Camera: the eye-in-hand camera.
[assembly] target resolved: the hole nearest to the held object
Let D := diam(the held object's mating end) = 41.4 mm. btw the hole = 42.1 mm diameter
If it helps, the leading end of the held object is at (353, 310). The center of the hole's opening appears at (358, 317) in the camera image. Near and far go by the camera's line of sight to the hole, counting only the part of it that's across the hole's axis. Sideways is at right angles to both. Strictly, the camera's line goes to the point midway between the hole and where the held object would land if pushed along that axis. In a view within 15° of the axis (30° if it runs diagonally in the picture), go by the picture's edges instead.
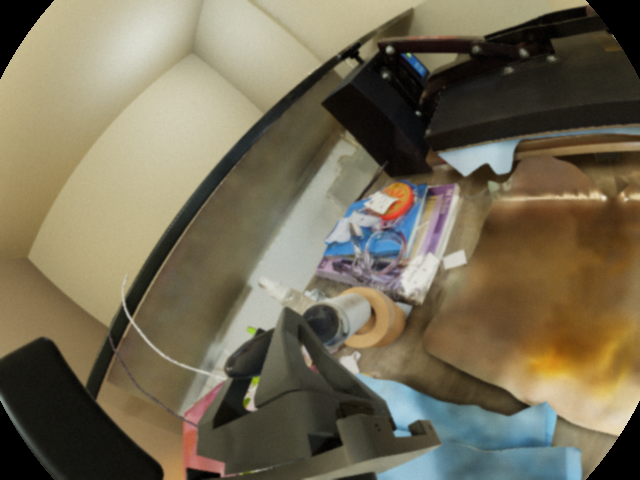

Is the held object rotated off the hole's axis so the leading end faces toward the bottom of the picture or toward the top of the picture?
up
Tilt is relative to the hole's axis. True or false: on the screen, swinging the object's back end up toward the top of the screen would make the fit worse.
False
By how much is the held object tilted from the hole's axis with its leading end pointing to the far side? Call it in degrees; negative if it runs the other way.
2
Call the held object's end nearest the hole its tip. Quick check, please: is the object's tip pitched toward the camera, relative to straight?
No
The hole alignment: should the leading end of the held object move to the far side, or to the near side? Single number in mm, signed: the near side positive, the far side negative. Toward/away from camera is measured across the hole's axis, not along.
1.2
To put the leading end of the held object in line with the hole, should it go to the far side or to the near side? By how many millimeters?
1.2 mm to the near side
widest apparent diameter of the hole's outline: 35 px
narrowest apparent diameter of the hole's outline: 34 px
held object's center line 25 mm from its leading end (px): (348, 313)
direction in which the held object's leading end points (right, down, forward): [0.36, 0.14, 0.92]
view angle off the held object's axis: 15°
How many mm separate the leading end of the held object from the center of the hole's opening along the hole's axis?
Hard to tell at this size: probably 0 to 26 mm. A closer look would help.
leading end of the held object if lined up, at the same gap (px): (356, 318)
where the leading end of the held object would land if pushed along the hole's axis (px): (355, 310)
